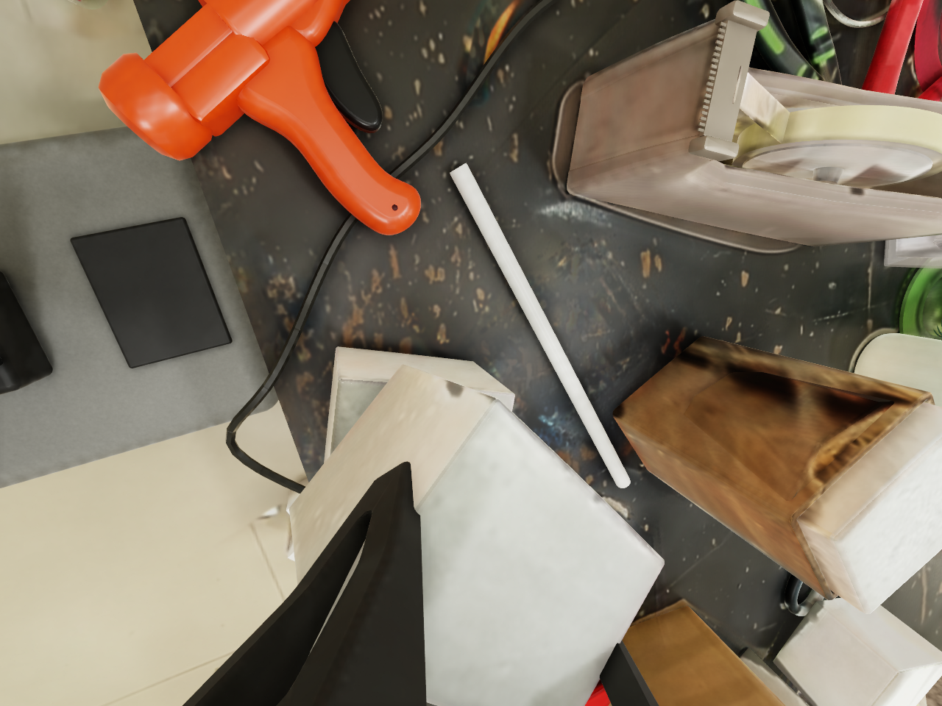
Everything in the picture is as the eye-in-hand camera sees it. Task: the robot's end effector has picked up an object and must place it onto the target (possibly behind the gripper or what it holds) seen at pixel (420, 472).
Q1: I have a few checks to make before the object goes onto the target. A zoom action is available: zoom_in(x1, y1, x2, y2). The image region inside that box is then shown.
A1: zoom_in(0, 146, 560, 706)
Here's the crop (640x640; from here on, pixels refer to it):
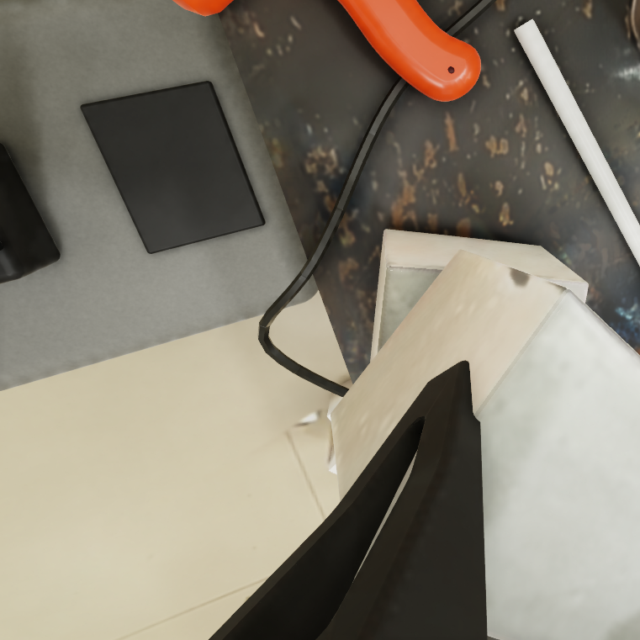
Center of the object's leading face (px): (483, 387)
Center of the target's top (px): (480, 372)
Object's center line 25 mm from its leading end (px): (508, 413)
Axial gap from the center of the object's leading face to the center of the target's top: 16.2 mm
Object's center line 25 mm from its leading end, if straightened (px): (498, 426)
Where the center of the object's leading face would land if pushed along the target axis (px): (476, 366)
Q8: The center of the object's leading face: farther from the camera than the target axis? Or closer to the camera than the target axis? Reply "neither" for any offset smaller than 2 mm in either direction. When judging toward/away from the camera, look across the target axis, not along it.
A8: Closer
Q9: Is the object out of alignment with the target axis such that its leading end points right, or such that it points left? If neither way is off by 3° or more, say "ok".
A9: Left
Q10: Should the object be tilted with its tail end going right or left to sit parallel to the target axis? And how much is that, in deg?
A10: 10° left
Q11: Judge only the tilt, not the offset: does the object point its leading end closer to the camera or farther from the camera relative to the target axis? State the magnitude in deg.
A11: 5° farther
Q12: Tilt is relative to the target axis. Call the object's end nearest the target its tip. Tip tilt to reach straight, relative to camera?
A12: 5° toward the camera.
